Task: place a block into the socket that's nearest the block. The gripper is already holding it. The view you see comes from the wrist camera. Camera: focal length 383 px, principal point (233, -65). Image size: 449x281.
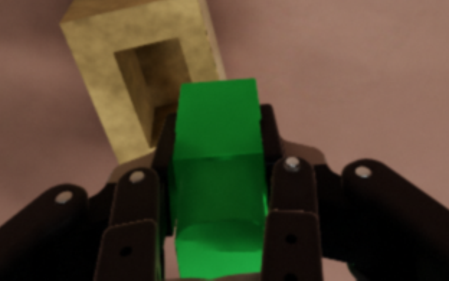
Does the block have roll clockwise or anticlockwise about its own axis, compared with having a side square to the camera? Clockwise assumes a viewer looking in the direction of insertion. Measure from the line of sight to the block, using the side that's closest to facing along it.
anticlockwise

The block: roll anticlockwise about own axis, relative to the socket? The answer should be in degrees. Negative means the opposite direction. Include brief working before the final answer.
Across its leading end, its midline runs from (188, 141) to (258, 136)
Matched to the socket, that would run from (189, 145) to (258, 132)
So it's rolled about 8° clockwise
Answer: -8

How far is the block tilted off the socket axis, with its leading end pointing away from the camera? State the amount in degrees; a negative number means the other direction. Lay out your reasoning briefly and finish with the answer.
If it were straight, the block would be seen about 47° from end-on
It's seen about 46° from end-on
Its tail end leans 47 - 46 = 1° nearer to the camera, so its leading end points further from the camera
Answer: 1
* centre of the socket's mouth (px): (163, 95)
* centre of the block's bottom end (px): (223, 138)
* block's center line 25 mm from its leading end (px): (224, 192)
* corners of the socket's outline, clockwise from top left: (112, 52), (178, 36), (208, 134), (149, 148)
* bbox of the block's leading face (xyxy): [180, 77, 261, 193]
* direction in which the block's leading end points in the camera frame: [-0.04, -0.31, 0.95]
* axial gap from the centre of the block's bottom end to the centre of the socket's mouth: 29.5 mm
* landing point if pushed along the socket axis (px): (219, 91)
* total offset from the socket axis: 28.7 mm
